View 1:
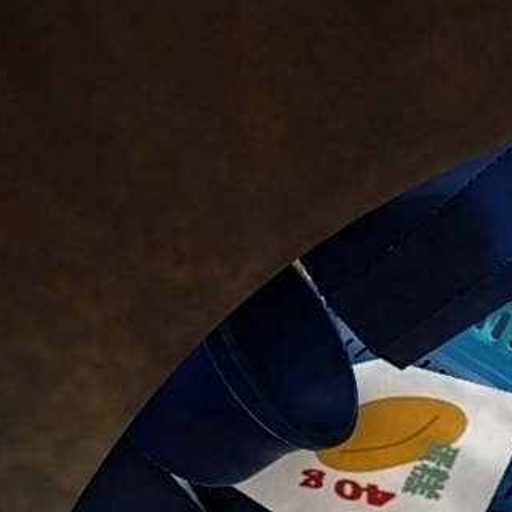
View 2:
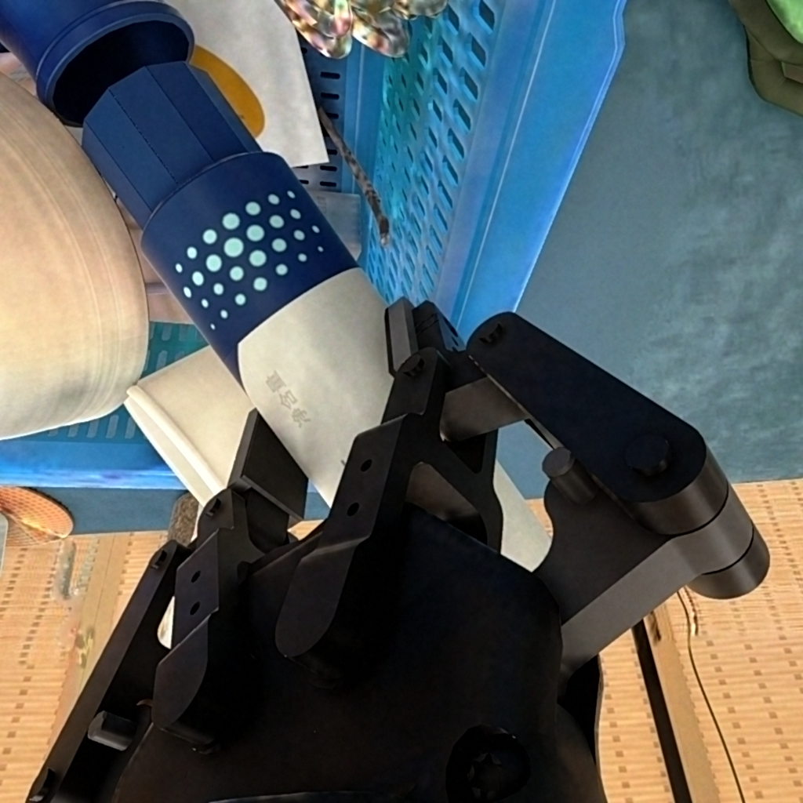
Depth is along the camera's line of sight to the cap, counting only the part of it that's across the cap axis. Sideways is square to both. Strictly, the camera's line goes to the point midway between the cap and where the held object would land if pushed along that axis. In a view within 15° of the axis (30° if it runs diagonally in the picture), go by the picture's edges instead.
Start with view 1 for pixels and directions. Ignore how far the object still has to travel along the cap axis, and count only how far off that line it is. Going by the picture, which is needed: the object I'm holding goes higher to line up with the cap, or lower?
lower
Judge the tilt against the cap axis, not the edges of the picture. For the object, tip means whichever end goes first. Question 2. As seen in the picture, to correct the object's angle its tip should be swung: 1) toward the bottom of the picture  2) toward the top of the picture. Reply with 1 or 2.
2
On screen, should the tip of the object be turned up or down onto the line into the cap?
up
